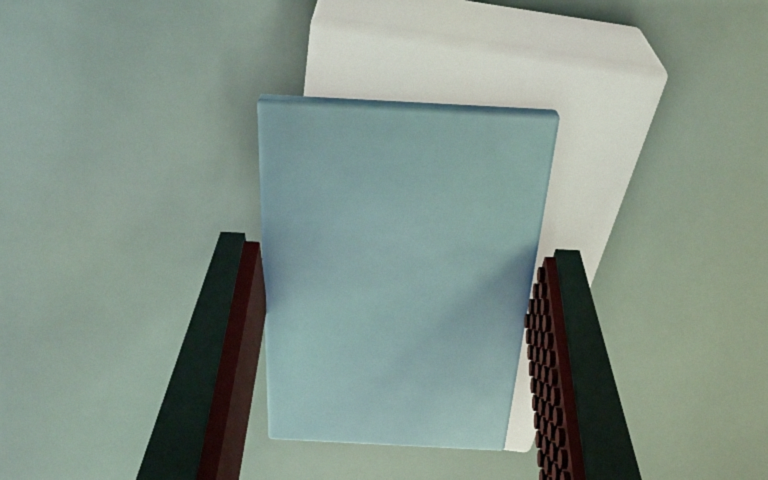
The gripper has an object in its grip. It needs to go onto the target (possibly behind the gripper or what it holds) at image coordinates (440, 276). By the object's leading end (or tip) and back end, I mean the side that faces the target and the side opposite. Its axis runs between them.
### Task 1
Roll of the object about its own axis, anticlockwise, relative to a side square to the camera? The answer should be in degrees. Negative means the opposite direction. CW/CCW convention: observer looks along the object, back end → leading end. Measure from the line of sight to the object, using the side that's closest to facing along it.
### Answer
-2

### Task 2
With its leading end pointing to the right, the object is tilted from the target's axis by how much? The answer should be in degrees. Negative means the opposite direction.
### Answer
-1

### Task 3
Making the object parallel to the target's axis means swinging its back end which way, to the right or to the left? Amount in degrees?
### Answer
left, 1°

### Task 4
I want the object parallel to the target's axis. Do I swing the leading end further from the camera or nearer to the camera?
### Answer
nearer

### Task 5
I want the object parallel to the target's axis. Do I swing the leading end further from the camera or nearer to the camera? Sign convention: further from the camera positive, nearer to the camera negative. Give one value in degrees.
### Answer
-4

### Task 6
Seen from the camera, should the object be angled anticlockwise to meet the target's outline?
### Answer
No

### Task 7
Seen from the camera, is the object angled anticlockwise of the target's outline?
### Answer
Yes

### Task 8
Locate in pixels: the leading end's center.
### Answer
(396,288)

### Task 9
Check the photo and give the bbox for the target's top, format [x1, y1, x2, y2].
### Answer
[271, 17, 673, 456]

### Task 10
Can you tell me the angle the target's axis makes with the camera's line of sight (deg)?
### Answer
37°

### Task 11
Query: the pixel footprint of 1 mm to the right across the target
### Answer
4.6

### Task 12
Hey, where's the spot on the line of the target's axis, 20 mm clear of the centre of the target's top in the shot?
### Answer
(442,338)

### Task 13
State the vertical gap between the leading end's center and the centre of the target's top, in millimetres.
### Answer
3.7 mm

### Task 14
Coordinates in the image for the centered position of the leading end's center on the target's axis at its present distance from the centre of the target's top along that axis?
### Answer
(440,286)

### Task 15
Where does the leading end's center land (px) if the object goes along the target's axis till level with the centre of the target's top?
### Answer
(396,278)
